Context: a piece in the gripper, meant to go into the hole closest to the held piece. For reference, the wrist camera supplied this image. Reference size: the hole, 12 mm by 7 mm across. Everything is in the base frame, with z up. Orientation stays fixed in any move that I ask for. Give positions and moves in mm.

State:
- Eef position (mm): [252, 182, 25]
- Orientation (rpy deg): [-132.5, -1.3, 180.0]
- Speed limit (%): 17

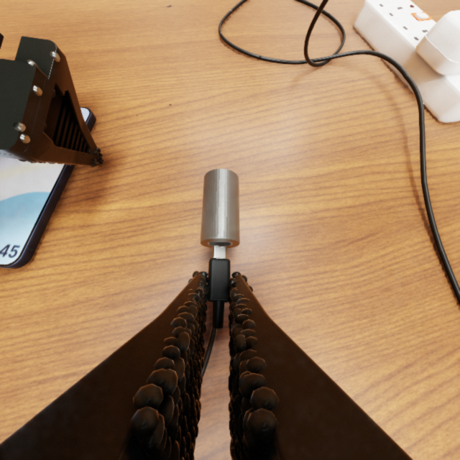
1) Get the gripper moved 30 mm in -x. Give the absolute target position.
[222, 182, 25]
